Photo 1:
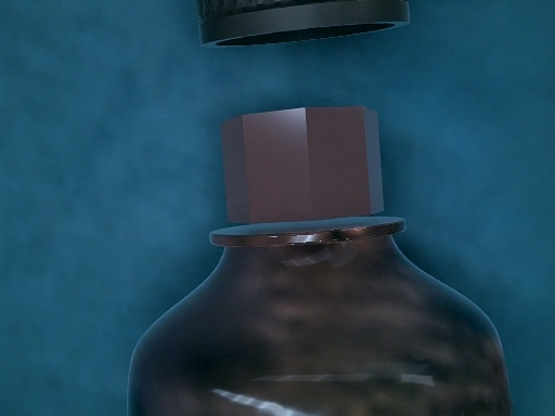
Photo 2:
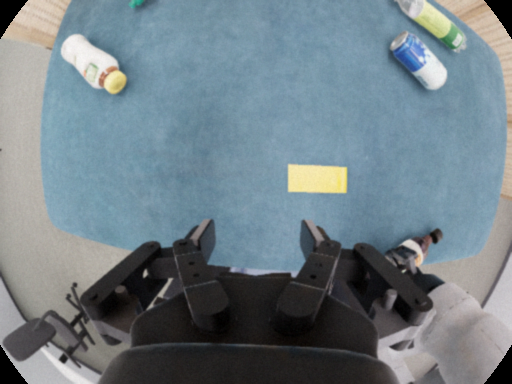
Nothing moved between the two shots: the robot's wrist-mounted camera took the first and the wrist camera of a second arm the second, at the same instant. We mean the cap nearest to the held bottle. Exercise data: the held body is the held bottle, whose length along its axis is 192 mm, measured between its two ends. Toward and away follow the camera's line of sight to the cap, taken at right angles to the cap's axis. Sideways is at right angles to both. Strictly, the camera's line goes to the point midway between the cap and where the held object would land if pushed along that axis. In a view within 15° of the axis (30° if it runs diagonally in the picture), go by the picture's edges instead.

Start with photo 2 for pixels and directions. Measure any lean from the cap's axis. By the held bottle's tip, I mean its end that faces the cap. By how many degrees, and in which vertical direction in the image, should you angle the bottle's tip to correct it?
5° down
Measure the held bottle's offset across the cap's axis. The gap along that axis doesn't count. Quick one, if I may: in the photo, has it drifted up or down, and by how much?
Up, 5.5 mm
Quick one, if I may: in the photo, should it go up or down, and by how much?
Down, 5.5 mm
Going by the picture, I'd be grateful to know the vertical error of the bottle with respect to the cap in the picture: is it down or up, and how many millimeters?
Up, 5.5 mm
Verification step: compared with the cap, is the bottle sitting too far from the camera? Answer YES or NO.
YES
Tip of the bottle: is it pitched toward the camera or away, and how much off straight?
Away, 8°
